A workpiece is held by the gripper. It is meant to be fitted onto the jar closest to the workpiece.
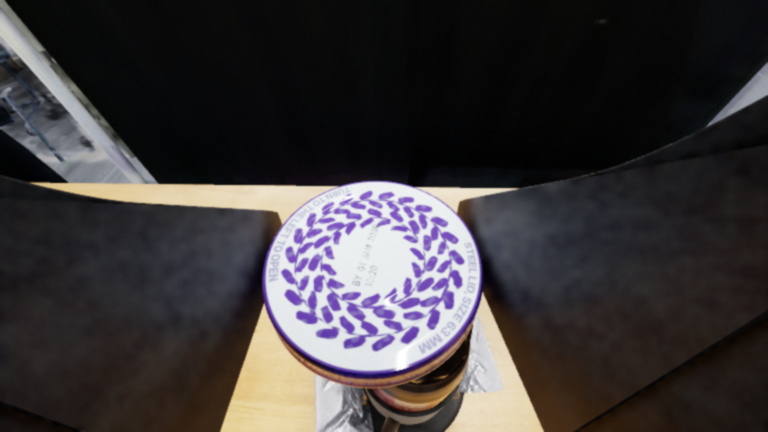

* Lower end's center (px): (373, 270)
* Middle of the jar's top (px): (418, 319)
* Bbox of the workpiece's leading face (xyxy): [268, 195, 479, 387]
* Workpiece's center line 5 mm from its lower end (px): (373, 262)
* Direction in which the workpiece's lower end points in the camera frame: [0.01, 0.63, 0.77]
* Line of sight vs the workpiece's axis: 29°
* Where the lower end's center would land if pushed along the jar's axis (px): (379, 341)
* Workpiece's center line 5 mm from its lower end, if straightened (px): (373, 262)
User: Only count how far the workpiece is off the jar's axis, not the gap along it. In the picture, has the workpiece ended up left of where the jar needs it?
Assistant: Yes
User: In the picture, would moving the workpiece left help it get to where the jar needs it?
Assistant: No
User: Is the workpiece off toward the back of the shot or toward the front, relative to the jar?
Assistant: Toward the front
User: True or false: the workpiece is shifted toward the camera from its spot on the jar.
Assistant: True
